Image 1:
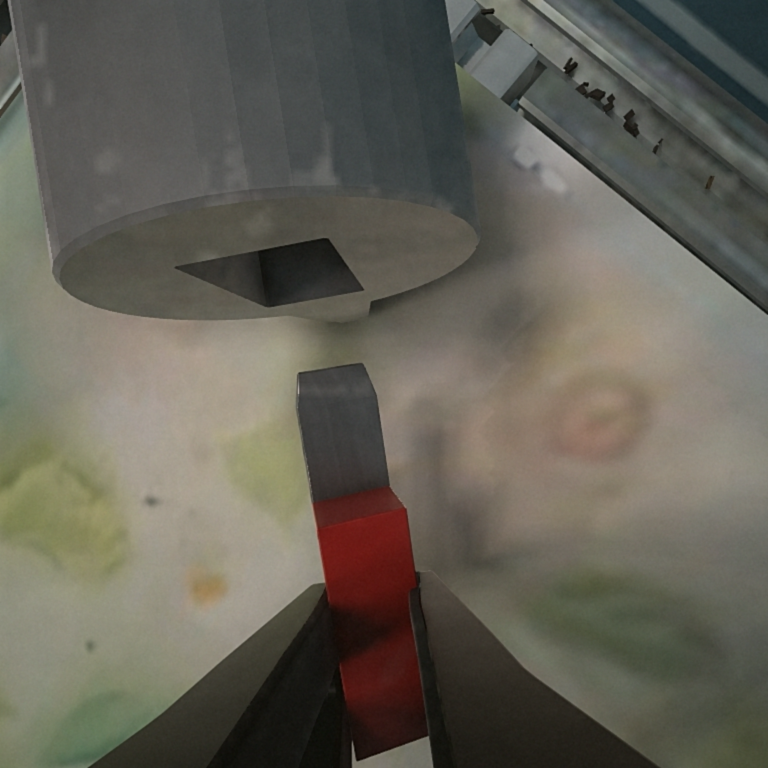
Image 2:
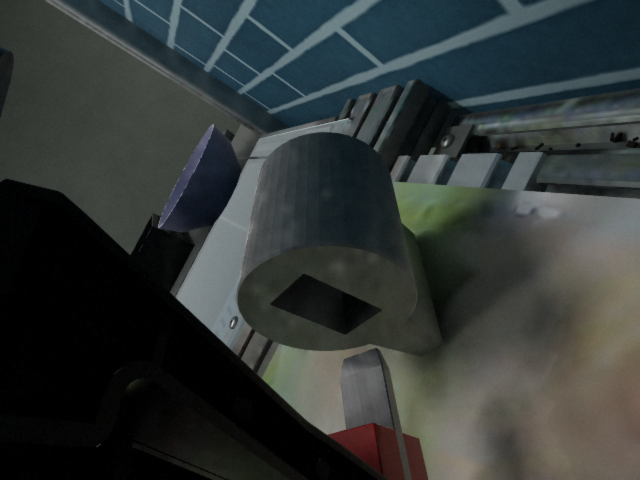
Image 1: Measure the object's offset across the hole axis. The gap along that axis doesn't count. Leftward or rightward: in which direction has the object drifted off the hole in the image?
Rightward
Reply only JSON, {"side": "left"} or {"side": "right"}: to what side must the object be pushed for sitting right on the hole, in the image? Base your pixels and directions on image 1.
{"side": "left"}
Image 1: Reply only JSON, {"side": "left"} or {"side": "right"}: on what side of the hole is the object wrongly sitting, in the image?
{"side": "right"}
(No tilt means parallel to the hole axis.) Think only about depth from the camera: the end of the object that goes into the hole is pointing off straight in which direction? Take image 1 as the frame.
Toward the camera
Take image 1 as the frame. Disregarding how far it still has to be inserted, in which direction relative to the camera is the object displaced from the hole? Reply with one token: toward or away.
away
